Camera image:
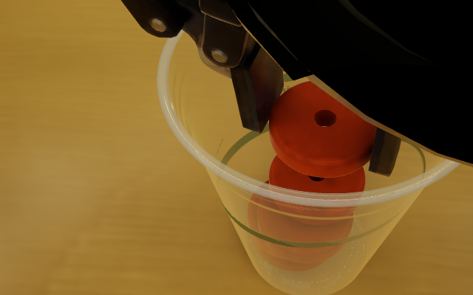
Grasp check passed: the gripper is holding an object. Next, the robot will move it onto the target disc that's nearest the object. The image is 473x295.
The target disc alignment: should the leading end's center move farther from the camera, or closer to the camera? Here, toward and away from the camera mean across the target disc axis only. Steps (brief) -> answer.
Leading end at (323, 134), target disc at (317, 173)
Gap along the axis ≈ 28.4 mm
Pushed straight on, it lands at (318, 180)
Its miss has a component of 6.7 px closer to the camera
Scale that way ≈ 2.09 px/mm
Offset = 6.7 / 2.09 = 3.2 mm
Answer: Farther

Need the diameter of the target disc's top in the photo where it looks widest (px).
96 px

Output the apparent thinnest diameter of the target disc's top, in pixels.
77 px

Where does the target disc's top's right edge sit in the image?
(365, 178)

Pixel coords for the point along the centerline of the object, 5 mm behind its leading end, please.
(324, 125)

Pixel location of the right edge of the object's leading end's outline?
(378, 140)

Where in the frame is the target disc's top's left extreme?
(269, 167)

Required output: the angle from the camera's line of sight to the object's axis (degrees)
38°

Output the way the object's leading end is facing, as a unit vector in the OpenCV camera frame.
[0.06, 0.60, 0.80]

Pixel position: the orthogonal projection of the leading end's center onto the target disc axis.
(322, 127)
